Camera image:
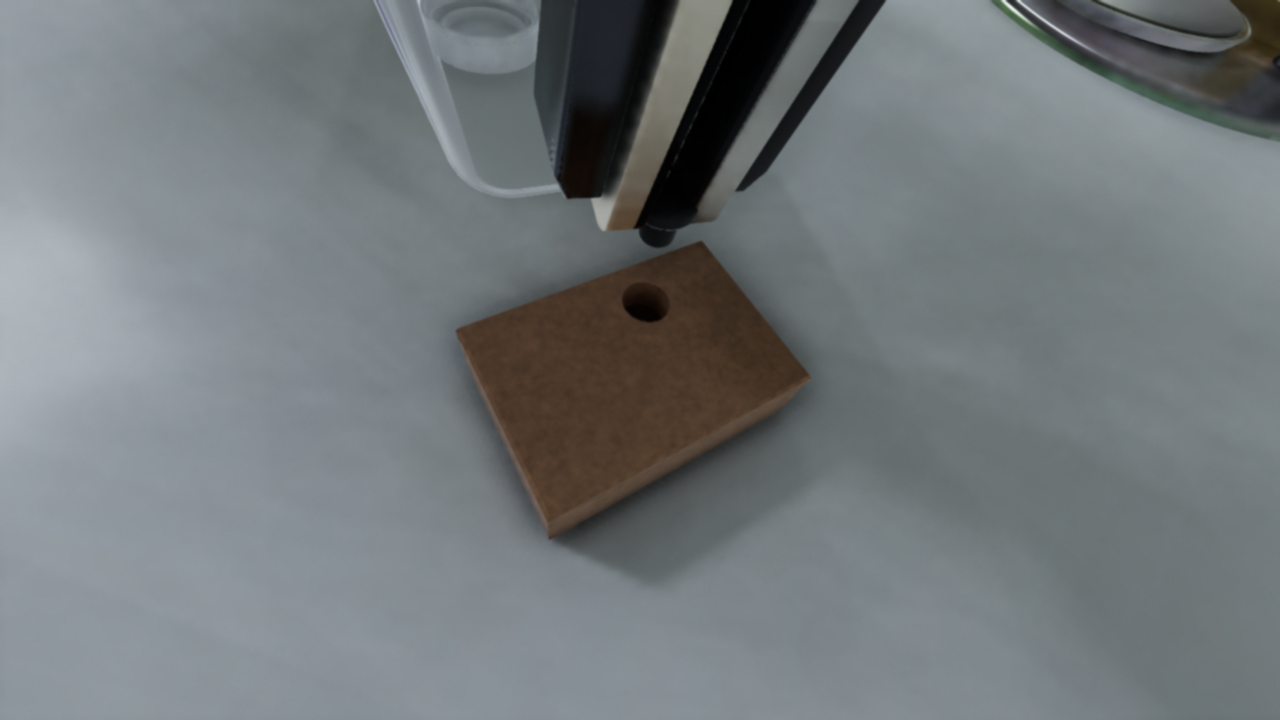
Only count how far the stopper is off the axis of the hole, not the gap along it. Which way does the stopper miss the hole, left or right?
left
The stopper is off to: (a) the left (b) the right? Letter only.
a
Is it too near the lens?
No
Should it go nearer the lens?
Yes
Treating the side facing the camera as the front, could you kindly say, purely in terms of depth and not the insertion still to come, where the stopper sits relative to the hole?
Behind it
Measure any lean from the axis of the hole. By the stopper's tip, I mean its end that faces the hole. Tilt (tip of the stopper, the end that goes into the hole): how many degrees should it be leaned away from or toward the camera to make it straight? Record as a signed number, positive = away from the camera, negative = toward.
-7°
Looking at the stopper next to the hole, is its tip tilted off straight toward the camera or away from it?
Its tip is tilted off away from the camera.
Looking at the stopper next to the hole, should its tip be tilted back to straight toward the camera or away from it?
Its tip should be tilted back toward the camera.
